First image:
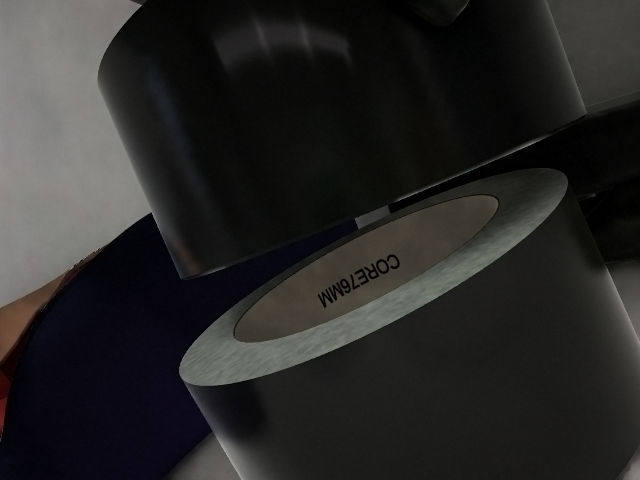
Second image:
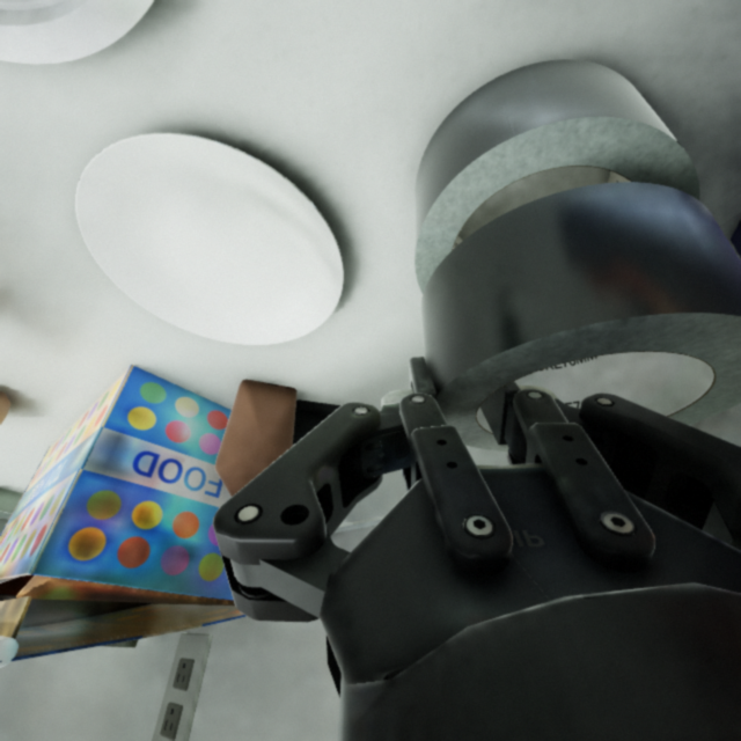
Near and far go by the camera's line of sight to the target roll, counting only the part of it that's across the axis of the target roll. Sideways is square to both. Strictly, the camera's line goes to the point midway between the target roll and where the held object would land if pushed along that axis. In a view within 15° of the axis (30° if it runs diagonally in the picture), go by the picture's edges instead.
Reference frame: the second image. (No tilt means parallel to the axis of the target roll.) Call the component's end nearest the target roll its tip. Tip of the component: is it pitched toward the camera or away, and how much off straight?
Toward, 7°
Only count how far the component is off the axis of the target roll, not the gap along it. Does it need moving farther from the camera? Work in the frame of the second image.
No.
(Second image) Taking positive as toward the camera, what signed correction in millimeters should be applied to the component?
+13.4 mm
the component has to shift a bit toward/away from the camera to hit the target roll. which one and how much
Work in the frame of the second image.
toward, 13.4 mm
